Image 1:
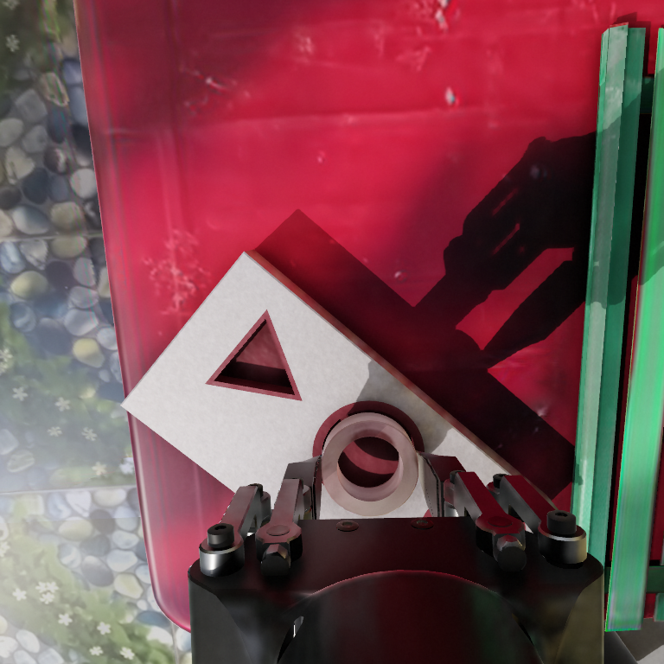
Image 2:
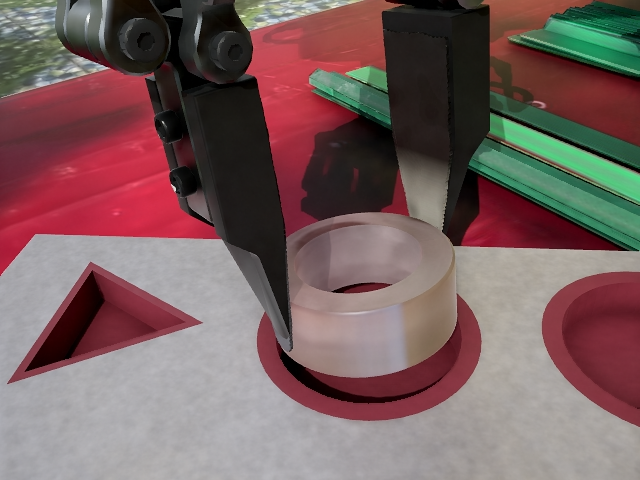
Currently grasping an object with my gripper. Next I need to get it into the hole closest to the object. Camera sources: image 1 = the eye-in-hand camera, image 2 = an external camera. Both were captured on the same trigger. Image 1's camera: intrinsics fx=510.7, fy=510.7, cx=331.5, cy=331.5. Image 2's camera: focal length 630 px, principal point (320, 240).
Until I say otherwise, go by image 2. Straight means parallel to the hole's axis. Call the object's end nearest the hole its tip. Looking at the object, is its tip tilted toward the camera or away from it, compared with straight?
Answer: toward

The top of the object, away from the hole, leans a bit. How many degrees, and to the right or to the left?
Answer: 5.0° to the left
